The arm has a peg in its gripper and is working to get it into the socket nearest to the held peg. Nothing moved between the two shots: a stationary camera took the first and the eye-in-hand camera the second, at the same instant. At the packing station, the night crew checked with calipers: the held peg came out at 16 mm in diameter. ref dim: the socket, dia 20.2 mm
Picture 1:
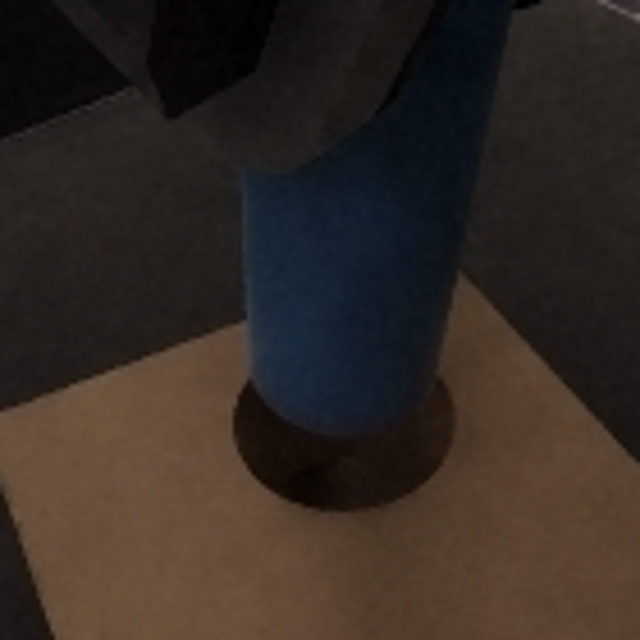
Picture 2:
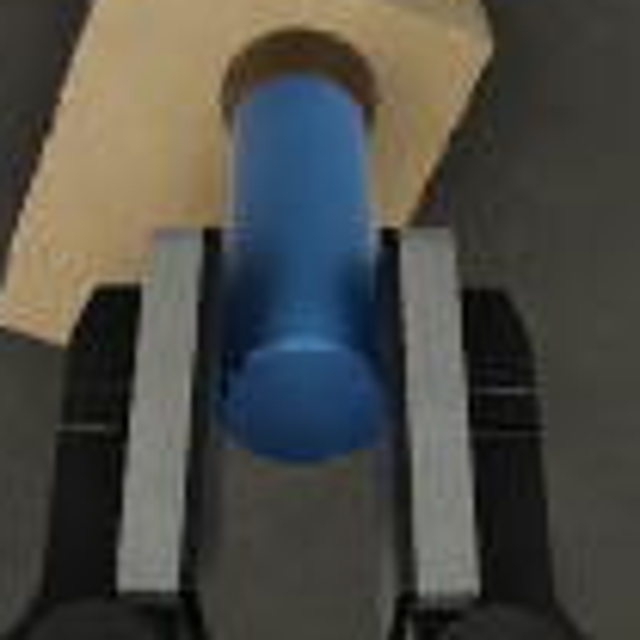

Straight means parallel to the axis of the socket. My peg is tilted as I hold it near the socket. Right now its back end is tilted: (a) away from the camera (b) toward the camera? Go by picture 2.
a
